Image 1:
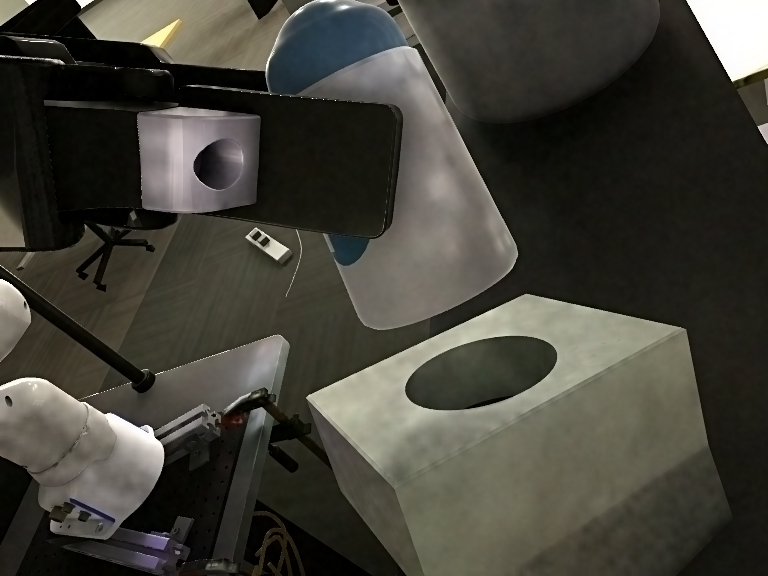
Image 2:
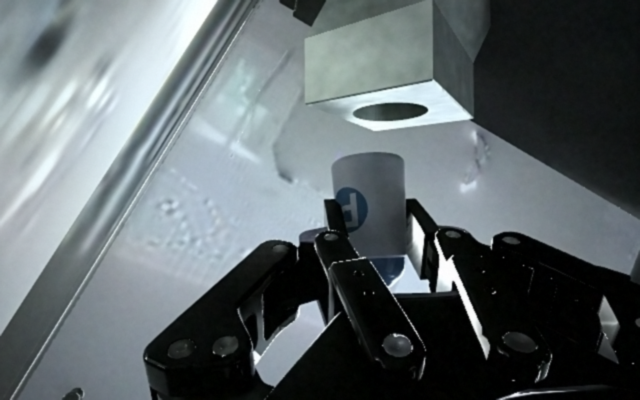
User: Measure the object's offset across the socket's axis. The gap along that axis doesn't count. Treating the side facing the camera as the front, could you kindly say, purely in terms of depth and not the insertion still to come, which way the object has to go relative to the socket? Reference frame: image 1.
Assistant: Toward the back

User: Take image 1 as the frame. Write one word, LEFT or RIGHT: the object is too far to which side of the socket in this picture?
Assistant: LEFT

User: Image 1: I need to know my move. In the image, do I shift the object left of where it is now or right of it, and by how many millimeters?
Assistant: Right of it, 3.0 mm

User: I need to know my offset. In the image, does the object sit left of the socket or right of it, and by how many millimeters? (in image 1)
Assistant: Left of it, 3.0 mm

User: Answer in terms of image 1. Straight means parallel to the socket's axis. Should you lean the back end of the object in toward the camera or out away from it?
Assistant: toward

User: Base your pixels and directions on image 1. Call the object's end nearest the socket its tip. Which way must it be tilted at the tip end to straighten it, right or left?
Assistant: left

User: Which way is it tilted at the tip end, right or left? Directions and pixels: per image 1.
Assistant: right
